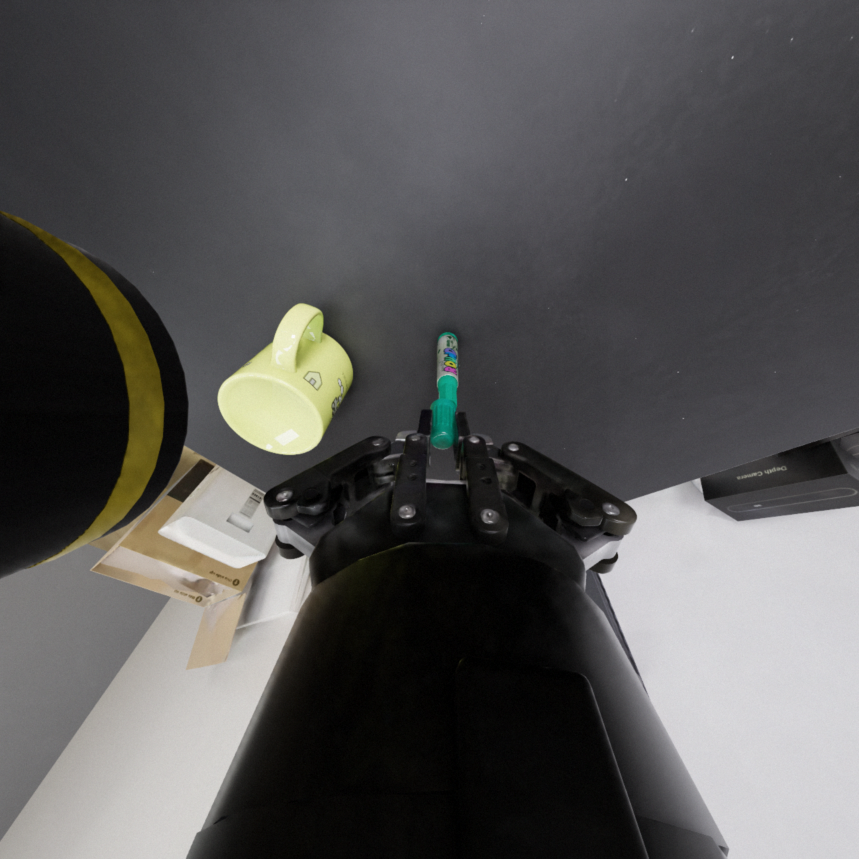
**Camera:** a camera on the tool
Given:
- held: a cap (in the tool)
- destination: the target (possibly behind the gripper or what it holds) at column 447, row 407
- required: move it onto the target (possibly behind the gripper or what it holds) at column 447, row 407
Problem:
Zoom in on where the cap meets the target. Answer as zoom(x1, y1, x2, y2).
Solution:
zoom(390, 380, 490, 480)
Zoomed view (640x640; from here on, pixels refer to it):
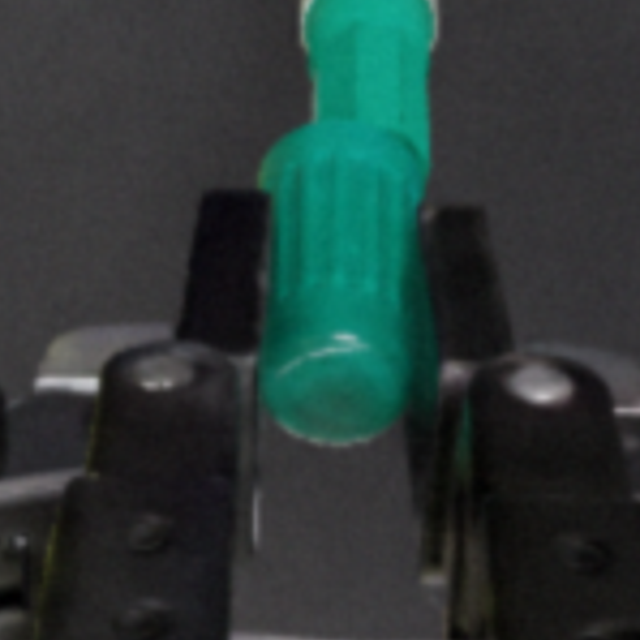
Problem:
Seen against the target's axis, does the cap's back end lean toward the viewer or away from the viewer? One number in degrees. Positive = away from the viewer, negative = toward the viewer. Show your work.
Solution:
Leading end at (337, 185)
30 mm back along its center line: (333, 379)
If it were straight, that would be at (334, 370)
The difference has a component of 9.0 px away from the viewer
At about 8.11 px/mm, that's 9.0 / 8.11 = 1.1 mm
Its back end leans asin(1.1 / 30) = 2° that way, so its leading end points toward the viewer
Answer: +2
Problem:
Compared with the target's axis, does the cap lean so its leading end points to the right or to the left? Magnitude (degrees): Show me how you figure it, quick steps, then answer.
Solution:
Leading end at (337, 185)
30 mm back along its center line: (333, 379)
If it were straight, that would be at (334, 370)
The difference has a component of 0.1 px to the left
At about 10.75 px/mm, that's 0.1 / 10.75 = 0.0 mm
Its back end leans asin(0.0 / 30) = 0° that way
Answer: 0°
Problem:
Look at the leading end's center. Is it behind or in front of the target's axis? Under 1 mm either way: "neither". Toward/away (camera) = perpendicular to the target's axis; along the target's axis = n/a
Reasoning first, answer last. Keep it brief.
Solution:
Leading end at (337, 185), target at (369, 176)
Gap along the axis ≈ 0.8 mm
Pushed straight on, it lands at (337, 180)
Its miss has a component of 4.0 px away from the viewer
Scale that way ≈ 7.77 px/mm
Offset = 4.0 / 7.77 = 0.5 mm
Answer: neither
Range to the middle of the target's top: 19.0 cm
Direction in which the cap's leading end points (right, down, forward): [0.05, -0.66, 0.75]
